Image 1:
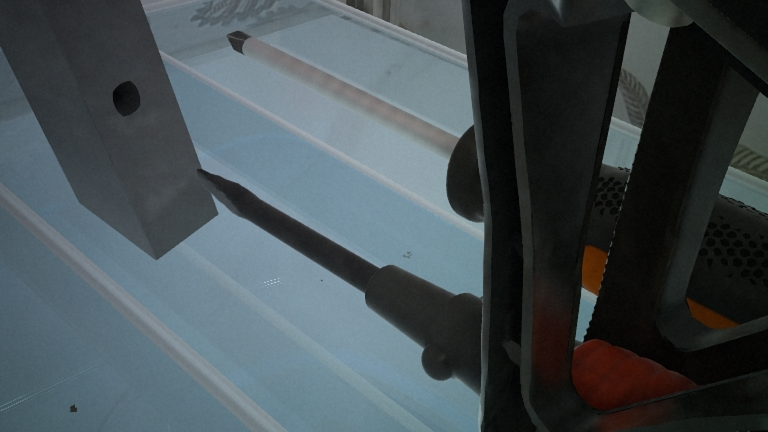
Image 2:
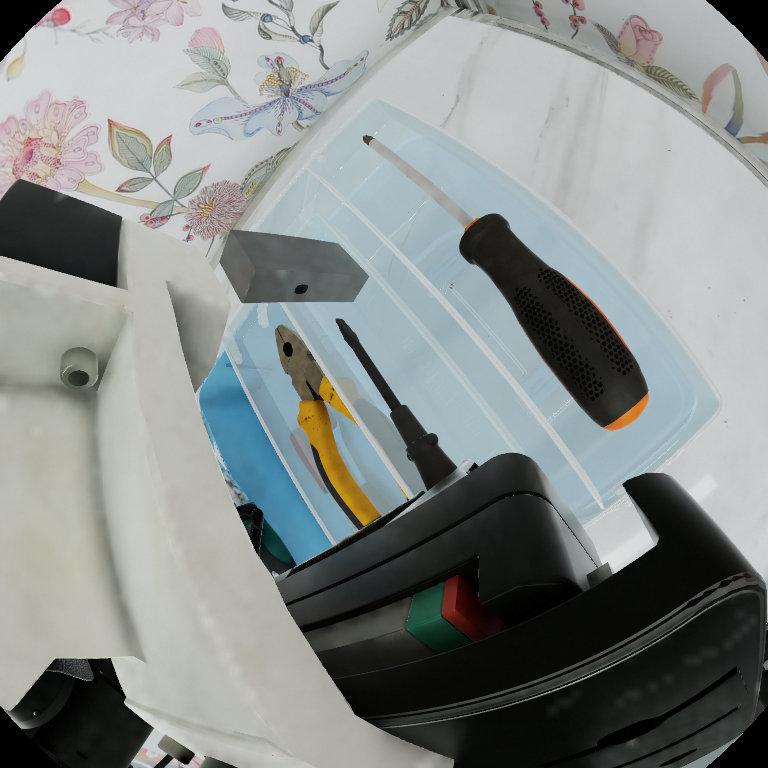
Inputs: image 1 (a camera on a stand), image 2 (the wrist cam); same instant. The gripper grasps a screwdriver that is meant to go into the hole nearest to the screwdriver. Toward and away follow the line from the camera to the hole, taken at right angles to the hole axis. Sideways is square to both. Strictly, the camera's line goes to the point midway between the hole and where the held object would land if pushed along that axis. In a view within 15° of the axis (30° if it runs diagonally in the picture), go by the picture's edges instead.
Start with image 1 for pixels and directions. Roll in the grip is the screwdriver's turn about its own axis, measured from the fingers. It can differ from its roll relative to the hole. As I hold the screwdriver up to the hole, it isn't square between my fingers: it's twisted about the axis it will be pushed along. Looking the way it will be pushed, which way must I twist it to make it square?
Clockwise
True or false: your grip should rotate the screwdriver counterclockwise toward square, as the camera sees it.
False
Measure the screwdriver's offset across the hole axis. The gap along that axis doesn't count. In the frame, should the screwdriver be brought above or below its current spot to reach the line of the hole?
Above
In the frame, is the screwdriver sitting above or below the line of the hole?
Below
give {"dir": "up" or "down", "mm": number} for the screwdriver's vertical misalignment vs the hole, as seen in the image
{"dir": "down", "mm": 5.2}
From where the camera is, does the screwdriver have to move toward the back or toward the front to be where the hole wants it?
front
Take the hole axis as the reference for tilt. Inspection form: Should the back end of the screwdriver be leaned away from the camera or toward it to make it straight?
The back end should be leaned 4.7° away from the camera.
